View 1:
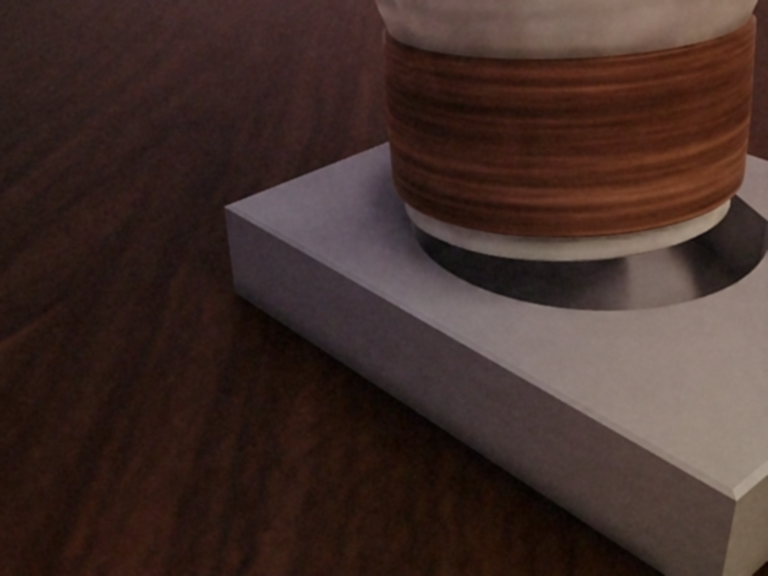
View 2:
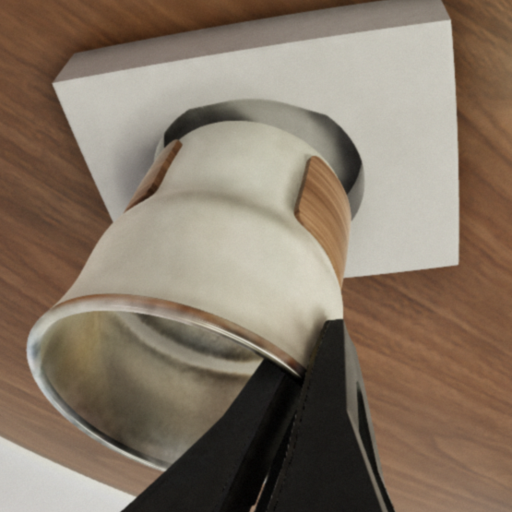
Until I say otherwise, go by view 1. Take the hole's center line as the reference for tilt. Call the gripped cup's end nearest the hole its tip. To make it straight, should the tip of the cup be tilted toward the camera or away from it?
The tip should be tilted 6° away from the camera.
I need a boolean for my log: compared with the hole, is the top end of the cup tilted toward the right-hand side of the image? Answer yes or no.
no
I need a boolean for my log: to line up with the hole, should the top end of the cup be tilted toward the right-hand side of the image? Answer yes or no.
yes
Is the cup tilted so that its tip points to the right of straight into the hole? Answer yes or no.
yes
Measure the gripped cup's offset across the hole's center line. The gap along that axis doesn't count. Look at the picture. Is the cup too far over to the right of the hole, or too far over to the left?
left
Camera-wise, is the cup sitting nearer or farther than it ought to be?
nearer
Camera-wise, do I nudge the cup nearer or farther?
farther
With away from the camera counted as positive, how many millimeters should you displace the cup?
1.2 mm
